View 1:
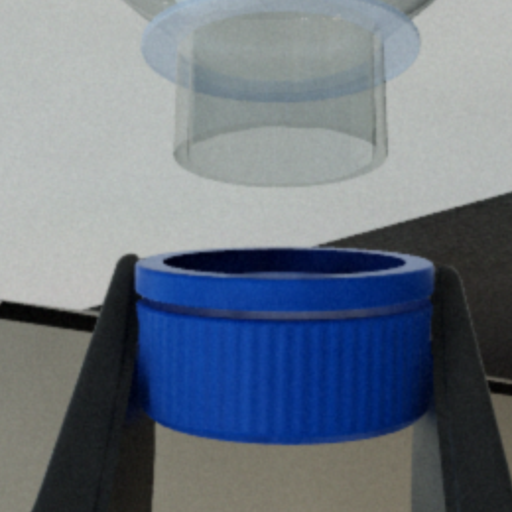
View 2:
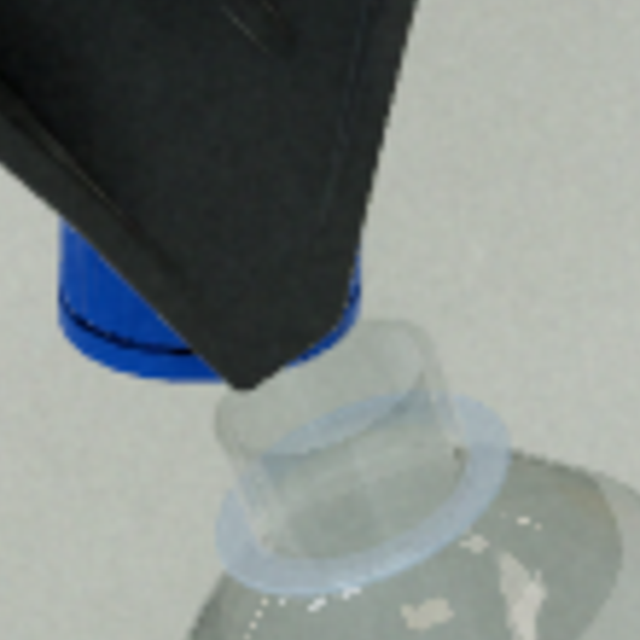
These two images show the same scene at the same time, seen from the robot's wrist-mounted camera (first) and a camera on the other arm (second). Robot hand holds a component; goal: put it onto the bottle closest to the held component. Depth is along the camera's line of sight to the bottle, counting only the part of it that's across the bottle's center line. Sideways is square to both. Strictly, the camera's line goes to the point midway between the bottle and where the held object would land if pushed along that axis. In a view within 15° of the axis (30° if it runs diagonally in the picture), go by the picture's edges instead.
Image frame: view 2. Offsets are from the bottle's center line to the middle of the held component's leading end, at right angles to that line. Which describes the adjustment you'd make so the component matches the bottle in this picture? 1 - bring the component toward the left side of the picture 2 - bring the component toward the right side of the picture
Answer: 2
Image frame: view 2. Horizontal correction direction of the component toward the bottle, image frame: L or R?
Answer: R
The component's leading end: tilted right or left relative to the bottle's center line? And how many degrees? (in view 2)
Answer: 19° left
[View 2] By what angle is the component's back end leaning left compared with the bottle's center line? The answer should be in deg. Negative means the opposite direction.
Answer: -19
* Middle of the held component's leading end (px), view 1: [283, 260]
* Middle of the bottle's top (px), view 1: [280, 157]
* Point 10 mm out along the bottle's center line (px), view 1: [280, 244]
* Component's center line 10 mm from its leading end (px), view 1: [283, 358]
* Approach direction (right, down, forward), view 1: [0.01, -0.95, 0.31]
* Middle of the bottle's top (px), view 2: [324, 388]
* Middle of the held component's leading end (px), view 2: [209, 307]
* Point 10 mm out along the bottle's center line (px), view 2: [294, 308]
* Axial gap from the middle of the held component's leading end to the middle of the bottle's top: 14 mm
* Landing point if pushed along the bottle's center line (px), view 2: [251, 416]
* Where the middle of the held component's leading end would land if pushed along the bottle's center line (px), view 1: [283, 134]
